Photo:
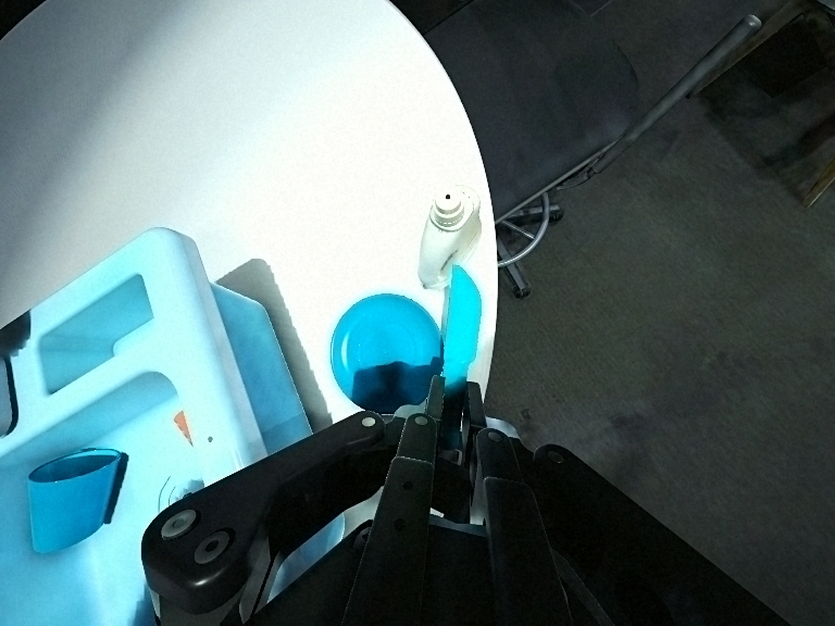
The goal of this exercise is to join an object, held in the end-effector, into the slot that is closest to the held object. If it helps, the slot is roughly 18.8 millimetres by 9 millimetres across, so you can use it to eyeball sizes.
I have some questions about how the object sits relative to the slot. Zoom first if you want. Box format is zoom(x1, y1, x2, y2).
zoom(400, 380, 510, 490)
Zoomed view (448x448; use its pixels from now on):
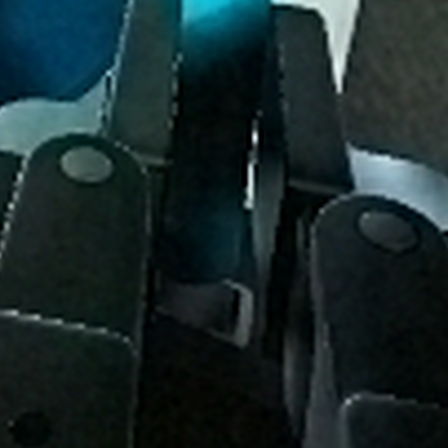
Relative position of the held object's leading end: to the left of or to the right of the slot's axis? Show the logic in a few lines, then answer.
Leading end at (188, 279), slot at (174, 287)
Gap along the axis ≈ 1.4 mm
Pushed straight in, it lands at (185, 287)
Its miss has a component of 10.6 px to the right
Scale that way ≈ 7.4 px/mm
Offset = 10.6 / 7.4 = 1.4 mm
Answer: Right
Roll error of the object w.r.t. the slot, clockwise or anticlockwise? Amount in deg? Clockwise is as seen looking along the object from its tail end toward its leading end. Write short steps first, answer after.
Across its leading end, its midline runs from (159, 273) to (217, 285)
Matched to the slot, that would run from (159, 271) to (217, 287)
So it's rolled about 5° anticlockwise
Answer: Anticlockwise, 5 deg
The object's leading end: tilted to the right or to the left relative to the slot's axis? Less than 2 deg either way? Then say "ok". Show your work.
Leading end at (188, 279)
30 mm back along its center line: (209, 92)
If it were straight, that would be at (246, 101)
The difference has a component of 38.5 px to the left
At about 7.76 px/mm, that's 38.5 / 7.76 = 5.0 mm
Its tail end leans asin(5.0 / 30) = 10° that way, so its leading end points to the right
Answer: Right
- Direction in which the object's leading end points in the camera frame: [-0.07, 0.97, 0.24]
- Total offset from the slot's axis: 1.7 mm
